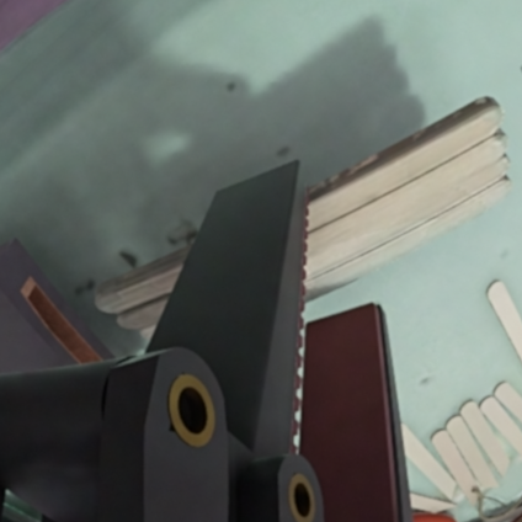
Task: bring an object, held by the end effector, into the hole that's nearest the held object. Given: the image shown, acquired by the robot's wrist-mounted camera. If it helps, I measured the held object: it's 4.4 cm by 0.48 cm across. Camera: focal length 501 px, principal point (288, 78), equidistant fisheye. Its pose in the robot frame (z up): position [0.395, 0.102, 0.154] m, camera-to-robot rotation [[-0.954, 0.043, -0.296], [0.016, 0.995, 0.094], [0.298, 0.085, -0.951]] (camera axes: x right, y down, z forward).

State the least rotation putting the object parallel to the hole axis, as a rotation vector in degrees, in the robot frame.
[1, -1, 1]
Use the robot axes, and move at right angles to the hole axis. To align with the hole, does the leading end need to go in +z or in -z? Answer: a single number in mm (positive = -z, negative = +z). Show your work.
Move down in the image ≈ 1.8 mm, along [-0.29, 0.81, 0.51]
Move away from the camera ≈ -12.8 mm, along [-0.43, 0.37, -0.82]
z: 1.8 × 0.51 + -12.8 × -0.82 = 11.4 mm
So: -11.4
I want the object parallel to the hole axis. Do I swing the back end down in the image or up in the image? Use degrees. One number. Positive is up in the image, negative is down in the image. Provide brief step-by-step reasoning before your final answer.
Leading end at (135, 328)
50 mm back along its center line: (290, 264)
If it were straight, that would be at (289, 261)
The difference has a component of 3.2 px down in the image
At about 3.73 px/mm, that's 3.2 / 3.73 = 0.9 mm
Its back end leans asin(0.9 / 50) = 1° that way, so its leading end points up in the image
So: 1
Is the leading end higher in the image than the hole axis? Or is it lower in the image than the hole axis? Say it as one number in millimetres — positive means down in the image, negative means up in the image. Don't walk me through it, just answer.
-1.8
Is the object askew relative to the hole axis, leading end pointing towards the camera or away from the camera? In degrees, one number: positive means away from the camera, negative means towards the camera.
1
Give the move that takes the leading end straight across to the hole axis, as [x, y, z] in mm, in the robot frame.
[5.0, -3.3, 11.5]
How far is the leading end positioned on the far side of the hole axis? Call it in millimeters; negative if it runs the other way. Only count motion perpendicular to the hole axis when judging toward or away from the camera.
12.8
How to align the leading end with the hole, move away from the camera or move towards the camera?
towards
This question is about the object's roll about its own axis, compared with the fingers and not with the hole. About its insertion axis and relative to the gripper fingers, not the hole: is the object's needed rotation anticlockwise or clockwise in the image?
clockwise
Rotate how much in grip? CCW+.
-20°
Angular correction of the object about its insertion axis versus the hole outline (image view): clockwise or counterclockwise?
clockwise
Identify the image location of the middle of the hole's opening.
(84, 354)
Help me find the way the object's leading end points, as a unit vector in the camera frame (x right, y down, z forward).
[-0.89, 0.46, 0.04]
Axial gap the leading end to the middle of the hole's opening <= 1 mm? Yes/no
no
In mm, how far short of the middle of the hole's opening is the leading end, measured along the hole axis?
11.7 mm
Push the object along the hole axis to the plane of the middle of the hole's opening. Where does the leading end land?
(104, 340)
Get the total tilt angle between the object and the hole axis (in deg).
1
